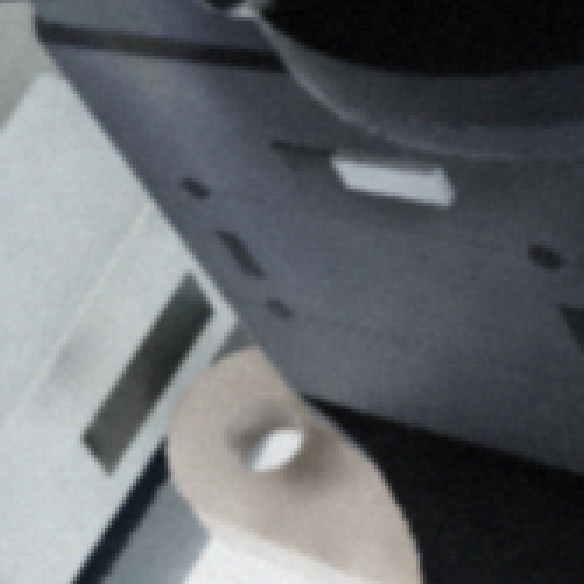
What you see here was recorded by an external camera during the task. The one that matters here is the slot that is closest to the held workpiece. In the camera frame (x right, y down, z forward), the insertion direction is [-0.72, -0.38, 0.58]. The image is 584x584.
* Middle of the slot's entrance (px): (149, 373)
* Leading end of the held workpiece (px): (191, 413)
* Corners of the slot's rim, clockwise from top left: (189, 267), (215, 311), (110, 477), (80, 438)
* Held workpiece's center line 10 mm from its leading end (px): (277, 451)
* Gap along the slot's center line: 5.6 mm
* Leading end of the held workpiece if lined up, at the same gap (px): (195, 393)
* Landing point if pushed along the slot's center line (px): (145, 393)
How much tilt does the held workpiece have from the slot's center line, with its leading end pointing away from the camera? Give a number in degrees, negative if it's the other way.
-1
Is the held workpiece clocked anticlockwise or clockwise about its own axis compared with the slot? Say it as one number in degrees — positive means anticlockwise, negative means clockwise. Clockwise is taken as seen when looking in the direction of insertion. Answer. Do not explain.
0
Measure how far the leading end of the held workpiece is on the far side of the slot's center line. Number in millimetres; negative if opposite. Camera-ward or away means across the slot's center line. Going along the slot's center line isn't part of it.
1.0
